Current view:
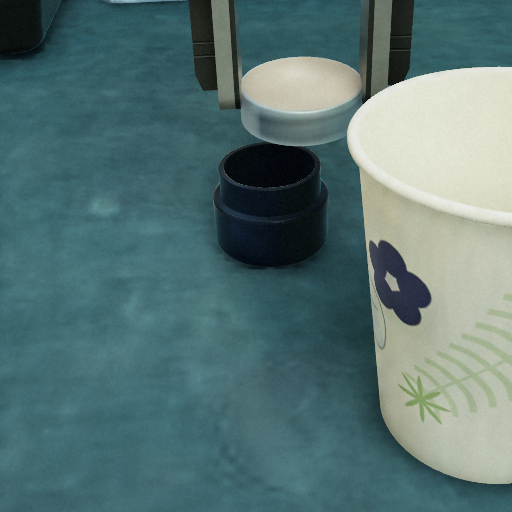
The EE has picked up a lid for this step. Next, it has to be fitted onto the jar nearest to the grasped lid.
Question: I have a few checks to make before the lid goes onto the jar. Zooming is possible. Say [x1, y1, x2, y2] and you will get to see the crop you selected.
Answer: [170, 40, 440, 310]
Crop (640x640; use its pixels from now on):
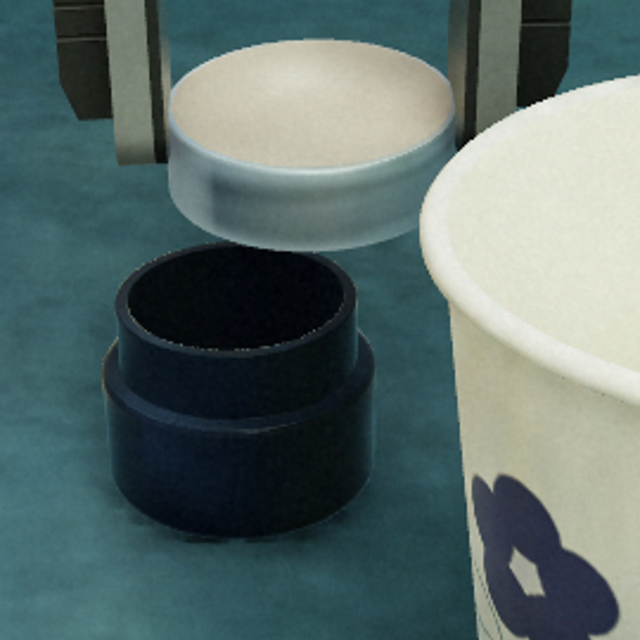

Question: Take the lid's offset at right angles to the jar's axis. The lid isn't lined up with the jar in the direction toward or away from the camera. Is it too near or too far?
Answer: Too near

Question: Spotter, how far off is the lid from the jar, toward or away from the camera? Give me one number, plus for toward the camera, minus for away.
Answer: +3.0 mm

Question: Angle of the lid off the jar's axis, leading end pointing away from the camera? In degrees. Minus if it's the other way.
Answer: +3.9

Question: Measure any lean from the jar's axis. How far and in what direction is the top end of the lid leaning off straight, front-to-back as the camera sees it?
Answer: 3.9° toward the camera

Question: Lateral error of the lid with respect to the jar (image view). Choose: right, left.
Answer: Right

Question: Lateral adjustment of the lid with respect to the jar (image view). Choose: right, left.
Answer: Left
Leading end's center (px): (311, 179)
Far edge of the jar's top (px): (235, 239)
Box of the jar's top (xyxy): [114, 240, 356, 355]
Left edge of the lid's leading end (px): (169, 183)
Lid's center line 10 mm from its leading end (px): (310, 113)
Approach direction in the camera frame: [0.05, 0.82, 0.57]
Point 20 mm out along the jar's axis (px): (230, 170)
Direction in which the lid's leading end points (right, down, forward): [0.05, 0.78, 0.63]
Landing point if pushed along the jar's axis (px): (312, 302)
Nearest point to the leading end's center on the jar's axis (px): (230, 173)
